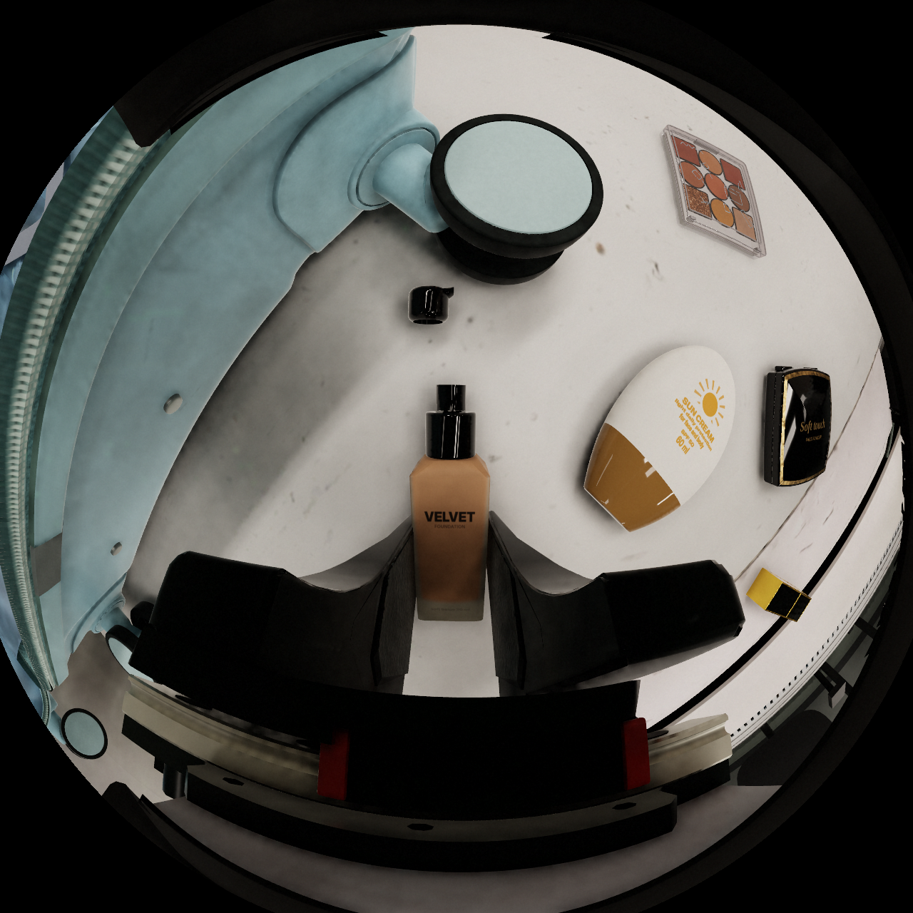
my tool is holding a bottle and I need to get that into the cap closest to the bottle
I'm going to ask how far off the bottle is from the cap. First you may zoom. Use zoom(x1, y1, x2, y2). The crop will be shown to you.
zoom(350, 260, 610, 520)
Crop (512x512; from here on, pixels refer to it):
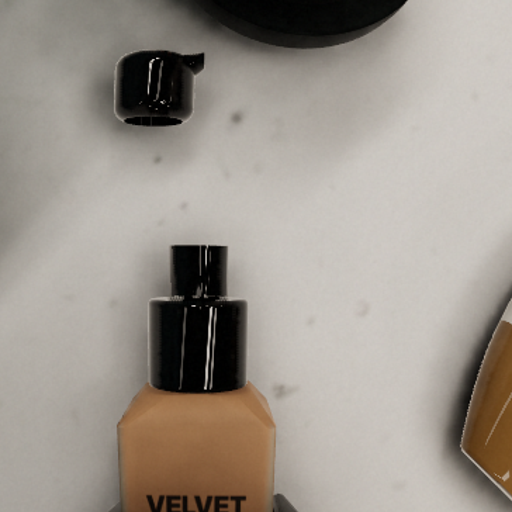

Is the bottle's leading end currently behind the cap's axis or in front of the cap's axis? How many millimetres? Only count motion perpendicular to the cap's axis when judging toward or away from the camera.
behind, 1 mm

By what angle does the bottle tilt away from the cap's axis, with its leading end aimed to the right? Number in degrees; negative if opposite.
-1.2

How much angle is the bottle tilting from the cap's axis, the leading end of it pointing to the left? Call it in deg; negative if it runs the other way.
+1.2
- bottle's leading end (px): [198, 245]
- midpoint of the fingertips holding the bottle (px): [199, 498]
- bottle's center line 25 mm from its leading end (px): [198, 375]
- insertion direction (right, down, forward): [0.03, -0.98, -0.21]
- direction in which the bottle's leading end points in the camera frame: [0.00, -0.98, -0.19]
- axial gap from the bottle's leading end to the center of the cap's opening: 24 mm
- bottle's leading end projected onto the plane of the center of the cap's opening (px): [201, 123]
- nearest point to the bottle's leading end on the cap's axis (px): [150, 244]
